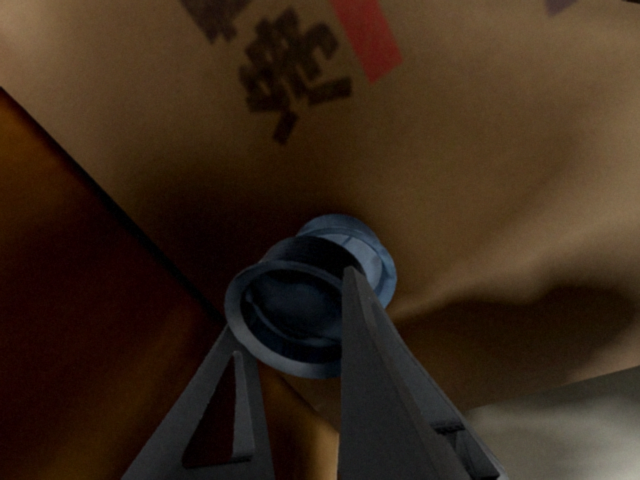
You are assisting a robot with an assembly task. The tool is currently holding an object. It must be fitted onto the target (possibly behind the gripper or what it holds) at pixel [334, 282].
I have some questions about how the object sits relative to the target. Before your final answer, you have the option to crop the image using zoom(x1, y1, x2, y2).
zoom(170, 90, 490, 410)
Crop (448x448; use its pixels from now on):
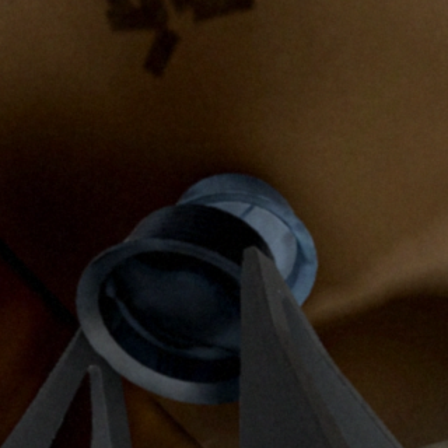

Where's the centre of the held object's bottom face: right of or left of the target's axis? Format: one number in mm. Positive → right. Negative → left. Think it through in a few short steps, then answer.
Leading end at (201, 270), target at (230, 269)
Gap along the axis ≈ 5.2 mm
Pushed straight on, it lands at (202, 263)
Its miss has a component of 28.3 px left
Scale that way ≈ 2.23 px/mm
Offset = 28.3 / 2.23 = 12.7 mm
Answer: -12.7

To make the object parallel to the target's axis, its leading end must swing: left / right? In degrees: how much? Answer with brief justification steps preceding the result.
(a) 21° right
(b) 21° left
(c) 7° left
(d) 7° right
Leading end at (201, 270)
30 mm back along its center line: (181, 320)
If it were straight, that would be at (191, 319)
The difference has a component of 10.4 px left
At about 2.77 px/mm, that's 10.4 / 2.77 = 3.8 mm
Its rear end leans asin(3.8 / 30) = 7° that way, so its leading end points right
Answer: c

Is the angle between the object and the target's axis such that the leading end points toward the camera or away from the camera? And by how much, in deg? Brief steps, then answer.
Leading end at (201, 270)
30 mm back along its center line: (181, 320)
If it were straight, that would be at (191, 319)
The difference has a component of 4.1 px away from the camera
At about 2.11 px/mm, that's 4.1 / 2.11 = 1.9 mm
Its rear end leans asin(1.9 / 30) = 4° that way, so its leading end points toward the camera
Answer: 4° toward

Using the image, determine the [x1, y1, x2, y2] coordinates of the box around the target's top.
[147, 191, 317, 333]

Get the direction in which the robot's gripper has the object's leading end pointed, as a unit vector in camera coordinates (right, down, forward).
[0.22, -0.46, 0.86]

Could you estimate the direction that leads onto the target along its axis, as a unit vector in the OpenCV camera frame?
[0.09, -0.43, 0.90]

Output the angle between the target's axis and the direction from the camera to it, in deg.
35
